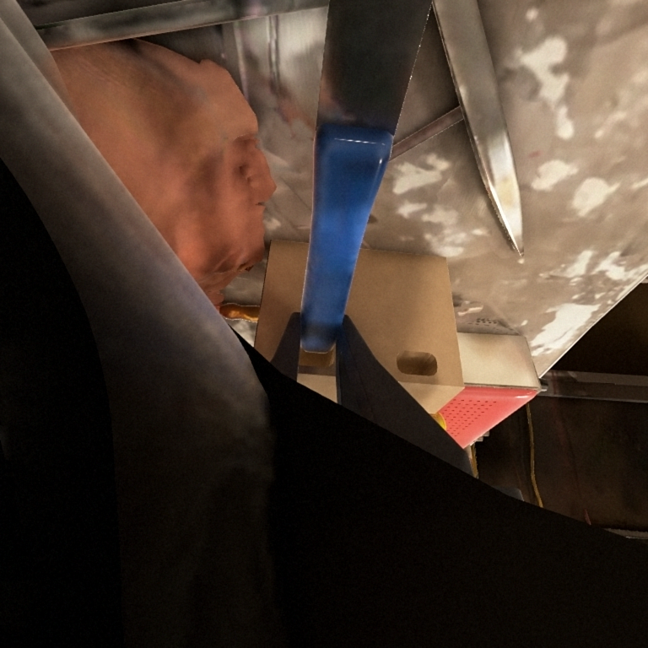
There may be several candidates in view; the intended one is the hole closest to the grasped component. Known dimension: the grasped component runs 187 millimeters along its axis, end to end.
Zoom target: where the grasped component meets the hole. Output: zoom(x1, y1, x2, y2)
zoom(240, 270, 360, 390)
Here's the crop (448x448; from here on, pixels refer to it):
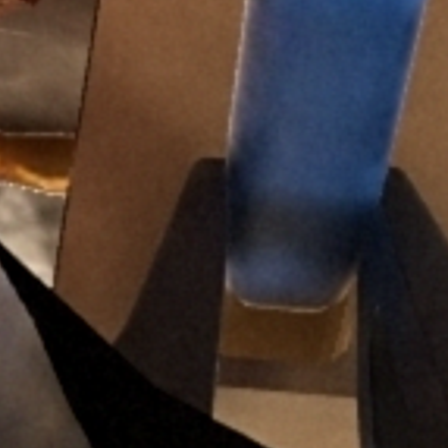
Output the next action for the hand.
Move the grasped component 0.2 cm to the near side. Then guide it straight in.
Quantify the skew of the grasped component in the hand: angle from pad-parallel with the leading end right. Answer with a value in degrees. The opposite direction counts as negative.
0.2
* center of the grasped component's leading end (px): (282, 290)
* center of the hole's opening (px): (274, 315)
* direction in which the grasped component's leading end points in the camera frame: [-0.10, 0.49, 0.86]
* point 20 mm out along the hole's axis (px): (287, 233)
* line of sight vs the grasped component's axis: 26.6 deg
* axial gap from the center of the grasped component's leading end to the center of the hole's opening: 0.3 cm
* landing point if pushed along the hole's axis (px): (280, 301)
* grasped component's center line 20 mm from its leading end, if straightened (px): (296, 205)
